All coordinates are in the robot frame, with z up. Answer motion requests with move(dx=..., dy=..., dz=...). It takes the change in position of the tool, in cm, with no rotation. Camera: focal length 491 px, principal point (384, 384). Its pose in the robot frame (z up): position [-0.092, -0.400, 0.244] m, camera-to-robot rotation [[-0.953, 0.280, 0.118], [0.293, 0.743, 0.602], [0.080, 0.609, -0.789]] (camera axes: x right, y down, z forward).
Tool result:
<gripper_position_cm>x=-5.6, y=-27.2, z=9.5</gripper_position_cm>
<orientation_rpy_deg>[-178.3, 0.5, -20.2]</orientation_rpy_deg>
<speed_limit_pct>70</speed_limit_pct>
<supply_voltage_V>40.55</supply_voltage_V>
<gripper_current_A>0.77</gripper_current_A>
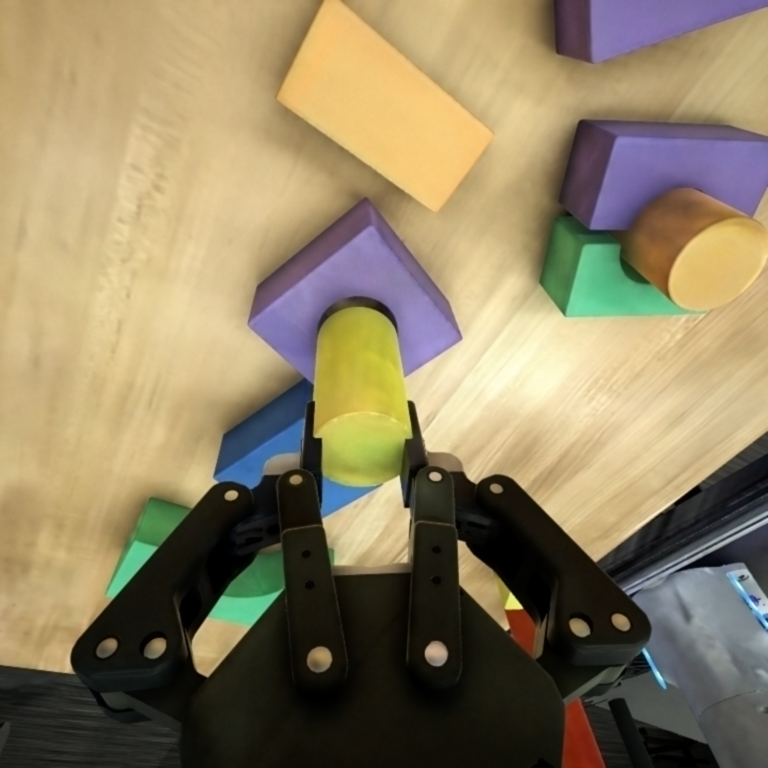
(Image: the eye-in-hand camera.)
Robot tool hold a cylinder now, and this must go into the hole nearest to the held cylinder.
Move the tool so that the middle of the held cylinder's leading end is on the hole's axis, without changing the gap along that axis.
move(dx=-0.1, dy=-0.2, dz=0.0)
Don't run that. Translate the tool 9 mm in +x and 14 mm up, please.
move(dx=0.9, dy=0.0, dz=1.4)
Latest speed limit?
70%
